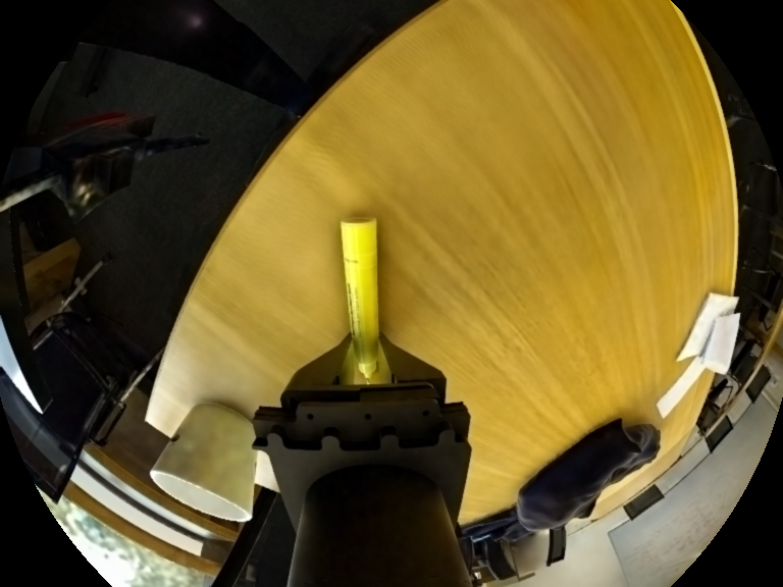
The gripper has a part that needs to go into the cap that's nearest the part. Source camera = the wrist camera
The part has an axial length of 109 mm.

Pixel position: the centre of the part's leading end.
(368, 377)
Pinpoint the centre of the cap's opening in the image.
(377, 377)
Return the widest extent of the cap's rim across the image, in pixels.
18 px
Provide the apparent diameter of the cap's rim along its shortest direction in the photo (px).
12 px
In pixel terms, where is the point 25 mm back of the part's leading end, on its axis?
(366, 350)
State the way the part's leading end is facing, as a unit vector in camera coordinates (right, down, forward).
[0.01, 0.89, 0.45]
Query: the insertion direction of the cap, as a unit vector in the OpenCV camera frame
[0.01, 0.89, 0.46]
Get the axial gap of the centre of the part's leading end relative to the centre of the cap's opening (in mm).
0.7 mm
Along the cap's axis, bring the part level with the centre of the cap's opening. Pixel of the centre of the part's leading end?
(368, 378)
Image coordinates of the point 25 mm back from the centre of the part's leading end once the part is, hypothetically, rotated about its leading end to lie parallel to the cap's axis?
(366, 350)
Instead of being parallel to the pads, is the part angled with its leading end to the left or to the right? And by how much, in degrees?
Right, 2 deg
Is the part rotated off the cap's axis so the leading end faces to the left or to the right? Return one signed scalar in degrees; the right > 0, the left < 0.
0
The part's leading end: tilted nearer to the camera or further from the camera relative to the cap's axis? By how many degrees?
Nearer, 1 deg
